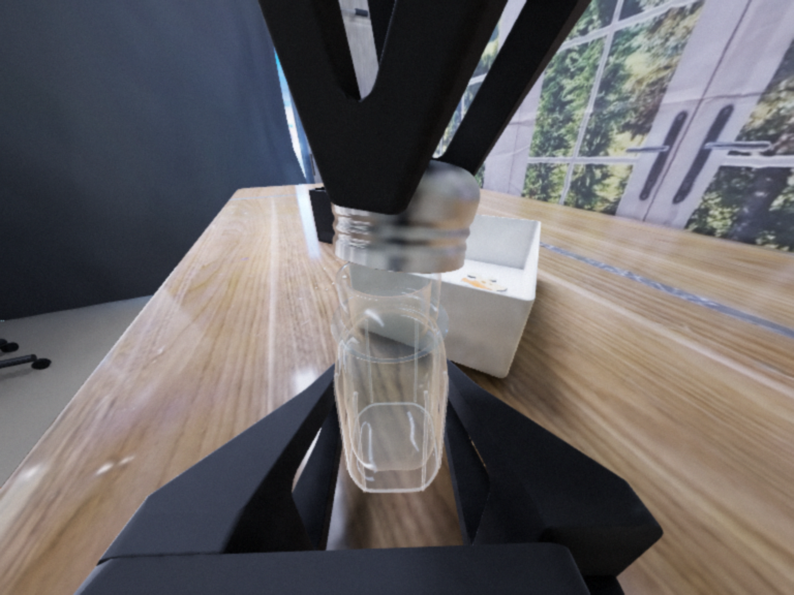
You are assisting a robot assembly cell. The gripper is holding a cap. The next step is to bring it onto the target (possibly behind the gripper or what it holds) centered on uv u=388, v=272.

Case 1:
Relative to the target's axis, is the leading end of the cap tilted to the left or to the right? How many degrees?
7° left
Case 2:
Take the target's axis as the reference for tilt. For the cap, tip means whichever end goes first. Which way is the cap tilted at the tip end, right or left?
Left
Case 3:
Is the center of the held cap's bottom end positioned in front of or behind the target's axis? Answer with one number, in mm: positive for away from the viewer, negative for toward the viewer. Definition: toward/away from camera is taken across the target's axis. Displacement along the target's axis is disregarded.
-3
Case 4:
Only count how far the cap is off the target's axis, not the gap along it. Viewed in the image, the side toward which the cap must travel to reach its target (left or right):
Left
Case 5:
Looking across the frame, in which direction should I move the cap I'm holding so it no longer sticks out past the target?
To the left.
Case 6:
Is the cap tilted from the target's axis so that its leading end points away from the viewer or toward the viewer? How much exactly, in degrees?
11° toward
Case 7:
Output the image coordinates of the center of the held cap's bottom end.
(398, 254)
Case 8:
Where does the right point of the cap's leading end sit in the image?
(461, 260)
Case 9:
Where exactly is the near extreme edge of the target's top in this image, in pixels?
(388, 302)
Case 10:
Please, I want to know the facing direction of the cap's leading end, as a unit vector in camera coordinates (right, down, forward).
[-0.10, 0.92, 0.37]
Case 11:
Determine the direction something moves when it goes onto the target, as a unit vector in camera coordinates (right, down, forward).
[0.01, 0.84, 0.54]
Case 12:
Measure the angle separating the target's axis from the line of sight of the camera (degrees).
63
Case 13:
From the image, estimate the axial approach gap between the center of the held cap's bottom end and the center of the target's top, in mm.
7
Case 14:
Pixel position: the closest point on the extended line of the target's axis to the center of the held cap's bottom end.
(388, 250)
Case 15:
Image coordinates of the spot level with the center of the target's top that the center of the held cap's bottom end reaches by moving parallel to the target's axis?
(398, 277)
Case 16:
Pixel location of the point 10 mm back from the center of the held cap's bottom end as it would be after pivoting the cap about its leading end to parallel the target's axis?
(398, 215)
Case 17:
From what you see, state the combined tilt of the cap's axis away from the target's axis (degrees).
13
